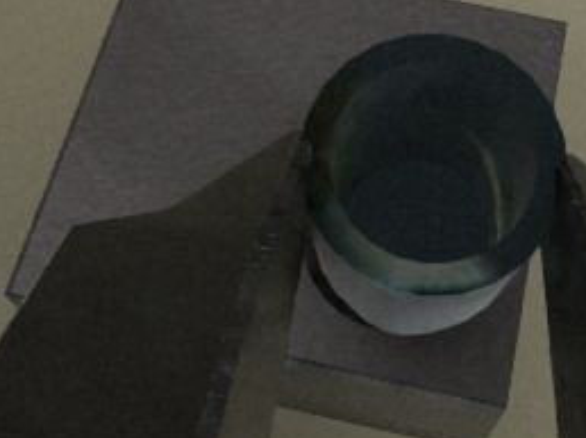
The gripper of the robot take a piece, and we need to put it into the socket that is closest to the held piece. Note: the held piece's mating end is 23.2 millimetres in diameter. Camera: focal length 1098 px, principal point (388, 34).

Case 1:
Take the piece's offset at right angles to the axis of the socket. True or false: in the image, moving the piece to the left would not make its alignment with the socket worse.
True
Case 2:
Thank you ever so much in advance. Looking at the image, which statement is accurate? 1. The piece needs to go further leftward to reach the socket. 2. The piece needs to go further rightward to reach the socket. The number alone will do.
1
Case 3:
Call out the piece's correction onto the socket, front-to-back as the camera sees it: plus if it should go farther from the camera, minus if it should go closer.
+3 mm
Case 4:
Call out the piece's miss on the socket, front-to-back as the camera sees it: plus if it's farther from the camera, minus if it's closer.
-3 mm
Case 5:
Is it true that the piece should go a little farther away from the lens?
Yes
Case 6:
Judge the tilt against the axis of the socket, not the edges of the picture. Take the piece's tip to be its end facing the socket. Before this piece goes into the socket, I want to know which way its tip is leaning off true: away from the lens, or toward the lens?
Away from the lens
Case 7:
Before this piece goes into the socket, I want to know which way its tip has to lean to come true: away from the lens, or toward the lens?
Toward the lens
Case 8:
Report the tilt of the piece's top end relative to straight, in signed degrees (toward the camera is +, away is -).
+7°
